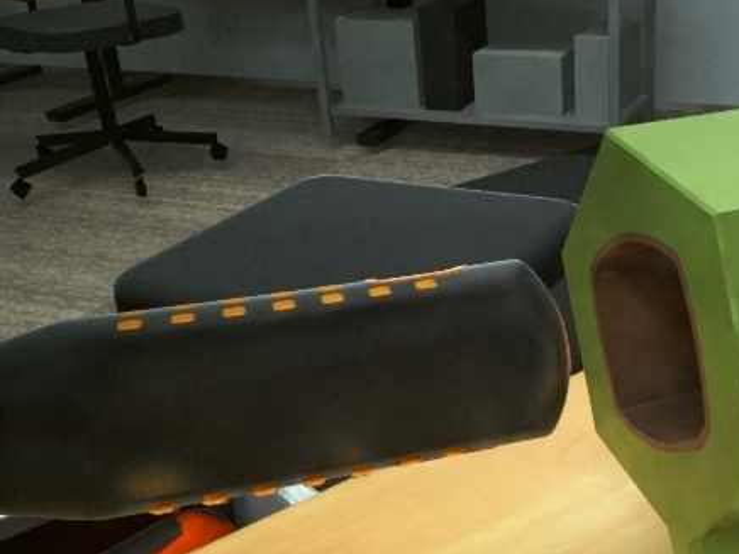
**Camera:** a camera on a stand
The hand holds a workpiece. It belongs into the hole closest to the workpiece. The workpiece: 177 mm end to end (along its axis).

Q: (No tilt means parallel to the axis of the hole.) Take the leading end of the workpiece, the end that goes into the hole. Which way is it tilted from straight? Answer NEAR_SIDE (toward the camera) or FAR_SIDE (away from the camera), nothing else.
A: NEAR_SIDE

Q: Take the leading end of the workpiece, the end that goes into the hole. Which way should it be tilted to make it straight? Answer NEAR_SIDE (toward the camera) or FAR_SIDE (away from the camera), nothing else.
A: FAR_SIDE

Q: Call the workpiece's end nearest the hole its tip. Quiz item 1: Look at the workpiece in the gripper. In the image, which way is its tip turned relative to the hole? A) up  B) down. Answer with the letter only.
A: B

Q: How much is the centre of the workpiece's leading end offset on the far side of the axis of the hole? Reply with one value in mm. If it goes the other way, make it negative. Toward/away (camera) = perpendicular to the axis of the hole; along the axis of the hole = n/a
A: -1
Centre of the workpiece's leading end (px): (562, 343)
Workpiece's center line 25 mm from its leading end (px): (395, 371)
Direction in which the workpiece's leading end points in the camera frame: [0.95, -0.15, 0.28]
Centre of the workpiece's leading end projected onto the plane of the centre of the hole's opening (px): (643, 325)
